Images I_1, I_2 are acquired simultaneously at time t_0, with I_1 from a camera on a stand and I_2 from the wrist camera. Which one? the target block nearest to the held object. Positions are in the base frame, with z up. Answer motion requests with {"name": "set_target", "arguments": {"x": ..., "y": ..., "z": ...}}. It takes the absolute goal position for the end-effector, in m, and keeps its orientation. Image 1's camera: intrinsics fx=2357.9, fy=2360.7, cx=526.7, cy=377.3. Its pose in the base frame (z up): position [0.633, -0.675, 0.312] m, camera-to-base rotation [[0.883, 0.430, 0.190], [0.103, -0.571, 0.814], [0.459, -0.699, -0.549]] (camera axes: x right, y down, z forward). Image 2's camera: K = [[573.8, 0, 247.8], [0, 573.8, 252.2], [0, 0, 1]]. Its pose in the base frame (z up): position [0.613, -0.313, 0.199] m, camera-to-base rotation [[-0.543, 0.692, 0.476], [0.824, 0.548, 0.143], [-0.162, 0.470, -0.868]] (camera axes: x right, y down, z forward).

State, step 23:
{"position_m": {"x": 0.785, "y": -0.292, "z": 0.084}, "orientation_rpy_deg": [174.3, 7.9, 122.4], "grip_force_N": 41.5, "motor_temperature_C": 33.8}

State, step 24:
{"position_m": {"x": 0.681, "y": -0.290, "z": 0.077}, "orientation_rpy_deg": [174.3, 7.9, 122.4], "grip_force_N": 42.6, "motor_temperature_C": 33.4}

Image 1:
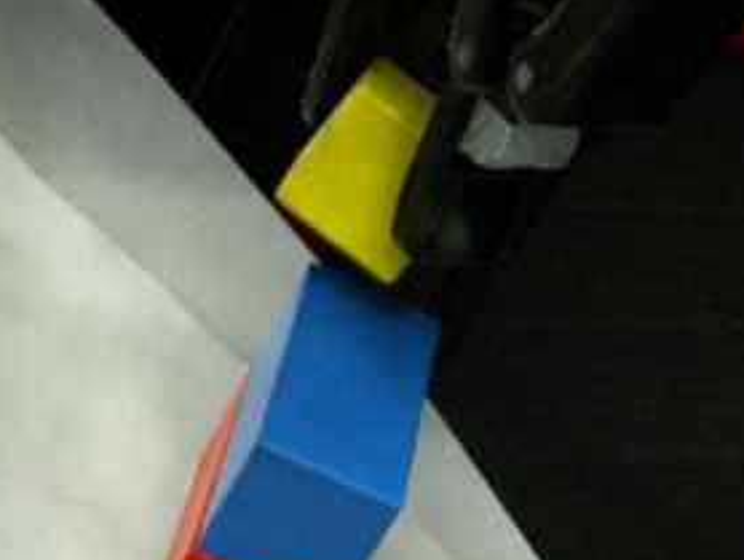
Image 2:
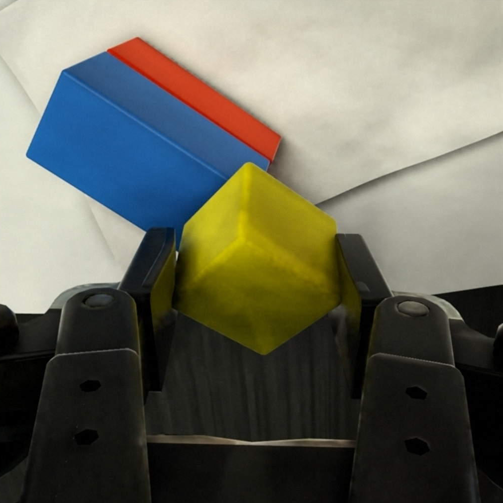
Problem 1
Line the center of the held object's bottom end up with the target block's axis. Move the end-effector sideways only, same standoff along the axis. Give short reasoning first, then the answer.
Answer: Now at {"x": 0.681, "y": -0.290, "z": 0.077}
Move by {"x": 0.013, "y": -0.032, "z": 0.000}
x: 0.681 + 0.013 = 0.694
y: -0.290 - 0.032 = -0.322
z: 0.077 + 0.000 = 0.077
Answer: {"name": "set_target", "arguments": {"x": 0.694, "y": -0.322, "z": 0.077}}
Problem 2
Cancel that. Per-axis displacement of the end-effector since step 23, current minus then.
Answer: {"x": -0.104, "y": 0.002, "z": -0.007}
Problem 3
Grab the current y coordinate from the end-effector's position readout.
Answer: -0.290
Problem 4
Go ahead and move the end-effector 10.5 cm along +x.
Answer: {"name": "set_target", "arguments": {"x": 0.786, "y": -0.290, "z": 0.077}}
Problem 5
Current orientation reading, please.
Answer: [174.3, 7.9, 122.4]
